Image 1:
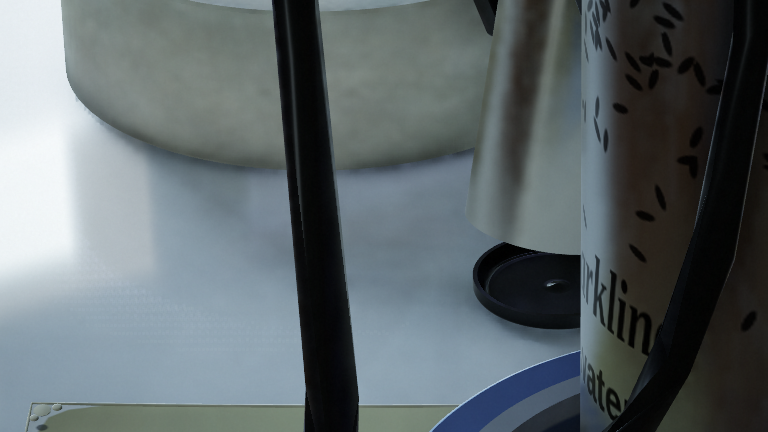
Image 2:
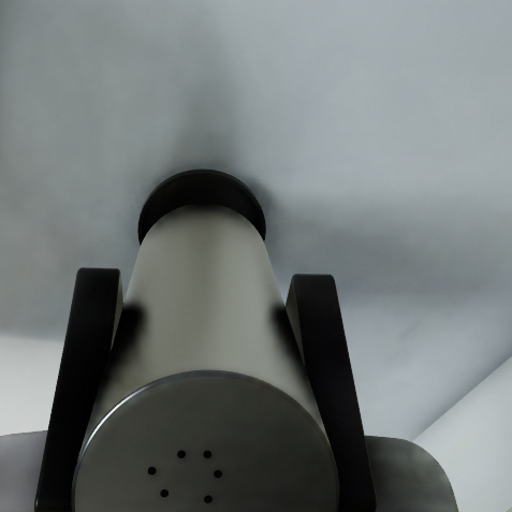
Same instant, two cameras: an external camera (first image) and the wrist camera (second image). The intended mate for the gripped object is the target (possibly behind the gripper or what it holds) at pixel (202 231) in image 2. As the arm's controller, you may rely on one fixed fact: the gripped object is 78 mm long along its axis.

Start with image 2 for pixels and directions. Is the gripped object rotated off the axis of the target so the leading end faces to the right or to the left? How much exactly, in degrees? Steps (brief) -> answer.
Leading end at (202, 267)
50 mm back along its center line: (204, 377)
If it were straight, that would be at (204, 435)
The difference has a component of 0.7 px to the right
At about 6.18 px/mm, that's 0.7 / 6.18 = 0.1 mm
Its back end leans asin(0.1 / 50) = 0° that way
So: 0°
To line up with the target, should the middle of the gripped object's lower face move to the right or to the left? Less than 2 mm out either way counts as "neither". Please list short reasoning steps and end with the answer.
Leading end at (202, 267), target at (202, 231)
Gap along the axis ≈ 12.1 mm
Pushed straight on, it lands at (202, 242)
Its miss has a component of 0.5 px to the right
Scale that way ≈ 3.9 px/mm
Offset = 0.5 / 3.9 = 0.1 mm
So: neither
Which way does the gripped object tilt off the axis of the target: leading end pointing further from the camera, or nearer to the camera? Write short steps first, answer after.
If it were straight, the gripped object would be seen about 32° from end-on
It's seen about 20° from end-on
Its back end leans 32 - 20 = 12° nearer to the camera, so its leading end points further from the camera
So: Further
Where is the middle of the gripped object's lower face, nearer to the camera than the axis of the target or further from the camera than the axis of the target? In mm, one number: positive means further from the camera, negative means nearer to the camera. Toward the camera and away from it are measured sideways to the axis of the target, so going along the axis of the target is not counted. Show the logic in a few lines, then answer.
Image 2: leading end at (202, 267), target at (202, 231)
Image 1: leading end at (546, 223), target at (557, 273)
Let g be the gap along the axis, d the offset away from image 2's camera, and s the offset to the right in image 2
s ≈ 0.1 mm
In image 2 it looks 8.4 mm out along the axis: 0.49 g + 0.87 d = 8.4
In image 1 it looks 9.5 mm out along the axis: 0.87 g - 0.34 d - 0.36 s = 9.5
Solving: g = 12.1 mm, d = 2.9 mm
So: 2.9
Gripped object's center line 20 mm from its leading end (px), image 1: (563, 124)
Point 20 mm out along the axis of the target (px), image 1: (557, 181)
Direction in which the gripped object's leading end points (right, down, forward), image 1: [-0.14, 0.93, 0.34]
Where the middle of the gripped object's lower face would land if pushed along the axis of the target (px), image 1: (546, 278)
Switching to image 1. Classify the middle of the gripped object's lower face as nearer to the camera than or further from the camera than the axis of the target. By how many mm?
2.1 mm nearer
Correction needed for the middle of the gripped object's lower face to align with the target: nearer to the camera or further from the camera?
Further
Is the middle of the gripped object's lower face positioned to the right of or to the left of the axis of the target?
Left
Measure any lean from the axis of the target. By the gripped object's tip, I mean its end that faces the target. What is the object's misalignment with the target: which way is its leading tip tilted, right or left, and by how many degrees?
Left, 9 degrees
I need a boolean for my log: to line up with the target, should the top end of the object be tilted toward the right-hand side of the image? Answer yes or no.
no
